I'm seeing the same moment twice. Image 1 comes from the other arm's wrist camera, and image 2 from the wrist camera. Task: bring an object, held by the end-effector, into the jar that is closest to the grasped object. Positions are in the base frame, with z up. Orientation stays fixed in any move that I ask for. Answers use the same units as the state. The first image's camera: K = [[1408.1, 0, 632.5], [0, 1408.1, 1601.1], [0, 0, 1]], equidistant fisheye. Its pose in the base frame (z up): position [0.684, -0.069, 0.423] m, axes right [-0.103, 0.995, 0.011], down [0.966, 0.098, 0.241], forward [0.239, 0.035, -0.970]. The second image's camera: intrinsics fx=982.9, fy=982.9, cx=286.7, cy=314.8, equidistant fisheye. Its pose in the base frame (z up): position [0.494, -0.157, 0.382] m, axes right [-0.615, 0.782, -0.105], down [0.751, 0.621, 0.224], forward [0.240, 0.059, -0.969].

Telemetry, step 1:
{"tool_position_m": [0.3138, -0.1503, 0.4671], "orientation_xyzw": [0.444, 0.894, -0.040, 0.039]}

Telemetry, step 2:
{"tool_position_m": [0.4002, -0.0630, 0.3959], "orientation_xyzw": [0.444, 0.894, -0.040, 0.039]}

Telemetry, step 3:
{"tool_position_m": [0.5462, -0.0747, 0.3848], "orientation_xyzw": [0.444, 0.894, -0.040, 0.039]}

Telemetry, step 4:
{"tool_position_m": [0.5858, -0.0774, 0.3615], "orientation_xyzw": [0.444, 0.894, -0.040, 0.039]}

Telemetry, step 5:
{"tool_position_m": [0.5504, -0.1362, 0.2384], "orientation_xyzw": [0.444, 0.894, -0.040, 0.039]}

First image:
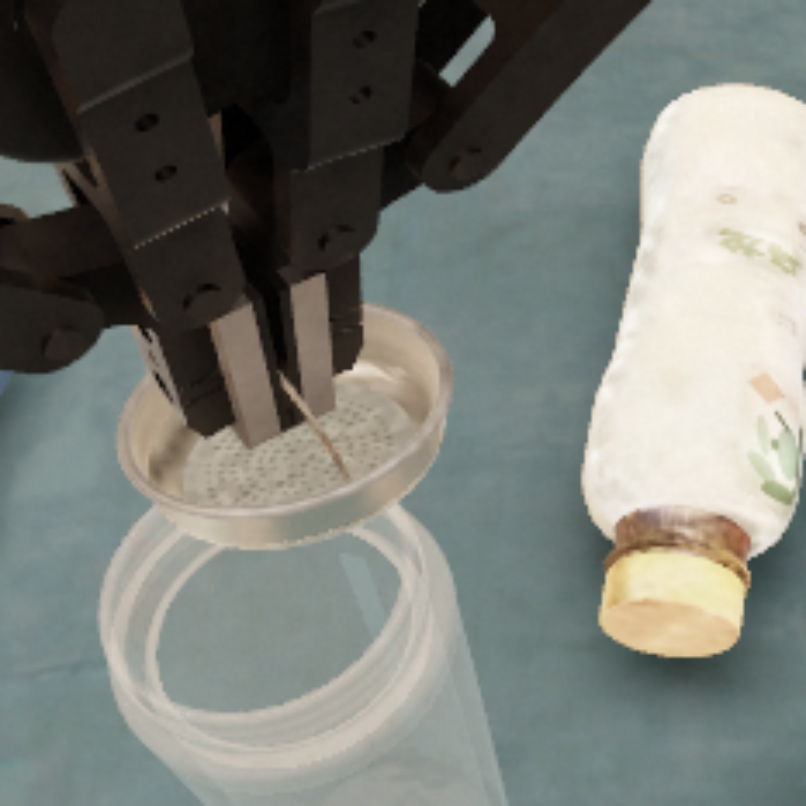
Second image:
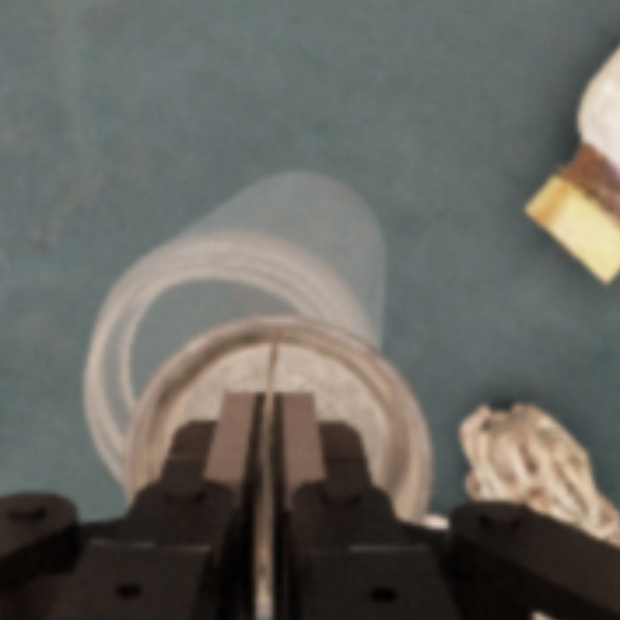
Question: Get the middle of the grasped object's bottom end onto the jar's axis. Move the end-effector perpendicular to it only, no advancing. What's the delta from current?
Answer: [0.0100, -0.0124, 0.0000]
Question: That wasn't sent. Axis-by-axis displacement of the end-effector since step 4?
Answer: [-0.0354, -0.0588, -0.1231]
